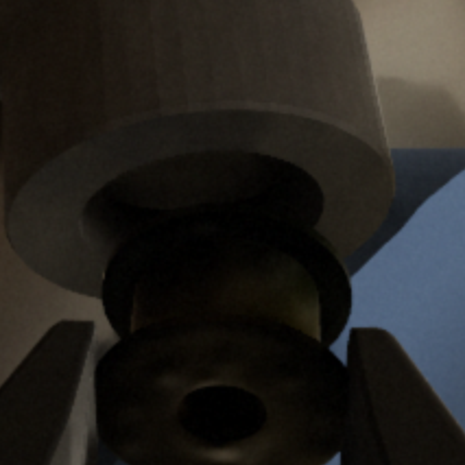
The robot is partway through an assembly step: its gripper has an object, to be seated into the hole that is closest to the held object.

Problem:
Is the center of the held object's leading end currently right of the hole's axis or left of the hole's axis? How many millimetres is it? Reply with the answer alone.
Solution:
Right, 1.4 mm

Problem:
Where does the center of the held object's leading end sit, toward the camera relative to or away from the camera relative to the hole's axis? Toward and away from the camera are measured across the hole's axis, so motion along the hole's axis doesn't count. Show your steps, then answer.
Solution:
Leading end at x=226, y=290, hole at x=202, y=216
Gap along the axis ≈ 11.1 mm
Pushed straight in, it lands at x=213, y=172
Its miss has a component of 42.8 px toward the camera
Scale that way ≈ 5.67 px/mm
Offset = 42.8 / 5.67 = 7.5 mm
So: Toward

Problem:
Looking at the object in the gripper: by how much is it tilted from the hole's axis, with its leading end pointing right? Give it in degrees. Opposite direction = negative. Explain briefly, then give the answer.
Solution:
Leading end at x=226, y=290
10 mm back along its center line: x=222, y=394
If it were straight, that would be at x=240, y=410
The difference has a component of 16.4 px left
At about 13.05 px/mm, that's 16.4 / 13.05 = 1.3 mm
Its rear end leans asin(1.3 / 10) = 7° that way, so its leading end points right
So: 7

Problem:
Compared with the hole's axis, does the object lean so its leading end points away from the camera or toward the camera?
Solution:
Away
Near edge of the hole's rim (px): x=195, y=152
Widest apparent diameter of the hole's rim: 246 px
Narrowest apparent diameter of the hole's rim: 121 px
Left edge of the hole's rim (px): x=79, y=231
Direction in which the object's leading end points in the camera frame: [0.03, -0.55, 0.83]
